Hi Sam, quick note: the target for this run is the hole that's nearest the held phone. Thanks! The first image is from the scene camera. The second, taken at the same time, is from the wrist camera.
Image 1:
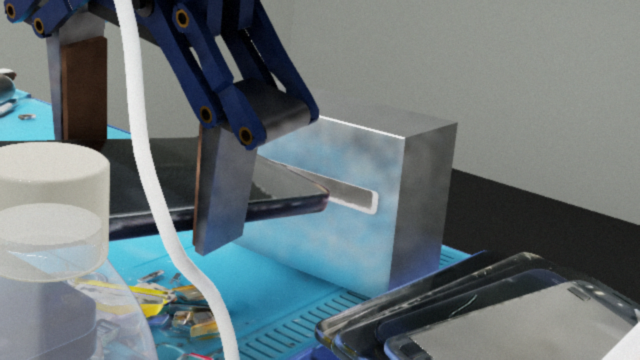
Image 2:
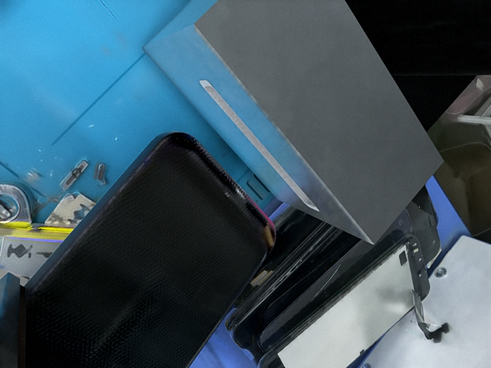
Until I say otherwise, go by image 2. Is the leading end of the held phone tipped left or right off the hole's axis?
left
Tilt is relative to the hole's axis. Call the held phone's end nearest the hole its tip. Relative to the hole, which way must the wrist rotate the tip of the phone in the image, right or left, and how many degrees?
Right, 5 degrees
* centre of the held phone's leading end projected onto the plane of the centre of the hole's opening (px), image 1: (304, 165)
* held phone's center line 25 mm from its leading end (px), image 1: (244, 175)
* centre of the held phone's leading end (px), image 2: (233, 182)
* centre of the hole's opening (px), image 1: (309, 182)
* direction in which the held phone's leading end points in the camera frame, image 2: [0.59, -0.76, 0.28]
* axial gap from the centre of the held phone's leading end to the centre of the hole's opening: 20.7 mm
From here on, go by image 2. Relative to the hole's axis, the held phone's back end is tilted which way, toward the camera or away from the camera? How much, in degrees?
toward, 8°
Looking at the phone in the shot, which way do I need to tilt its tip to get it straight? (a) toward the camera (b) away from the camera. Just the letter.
a
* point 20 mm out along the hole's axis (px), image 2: (232, 183)
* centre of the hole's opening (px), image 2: (263, 150)
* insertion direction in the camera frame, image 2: [0.67, -0.73, 0.15]
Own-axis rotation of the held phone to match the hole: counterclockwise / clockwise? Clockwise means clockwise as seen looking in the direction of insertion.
counterclockwise
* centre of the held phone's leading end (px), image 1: (277, 172)
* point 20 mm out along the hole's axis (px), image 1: (284, 191)
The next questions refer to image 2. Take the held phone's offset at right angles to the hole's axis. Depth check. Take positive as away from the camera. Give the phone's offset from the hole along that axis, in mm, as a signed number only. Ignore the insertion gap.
-9.3
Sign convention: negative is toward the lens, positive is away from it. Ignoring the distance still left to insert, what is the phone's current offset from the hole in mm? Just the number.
-9.3
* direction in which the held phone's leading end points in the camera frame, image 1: [0.57, -0.05, 0.82]
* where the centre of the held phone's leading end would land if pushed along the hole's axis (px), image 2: (266, 146)
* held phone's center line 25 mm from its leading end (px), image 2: (195, 229)
